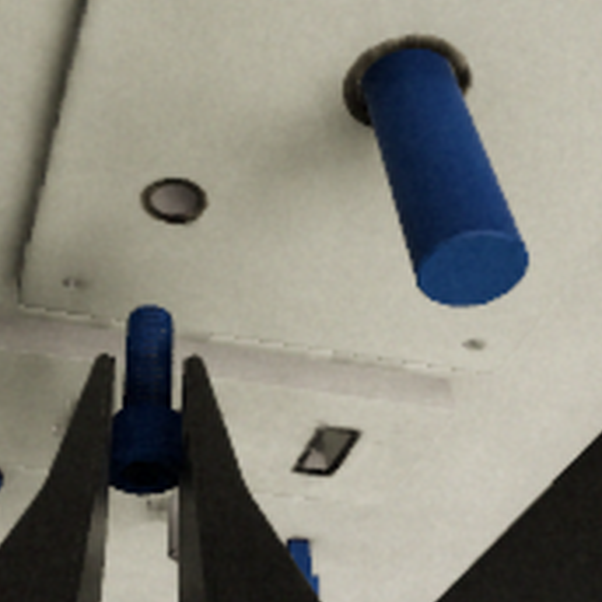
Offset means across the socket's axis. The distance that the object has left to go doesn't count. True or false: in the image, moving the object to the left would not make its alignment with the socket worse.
False
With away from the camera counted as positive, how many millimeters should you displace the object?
-5 mm
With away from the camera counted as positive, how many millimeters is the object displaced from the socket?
5 mm
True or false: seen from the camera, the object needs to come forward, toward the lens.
True
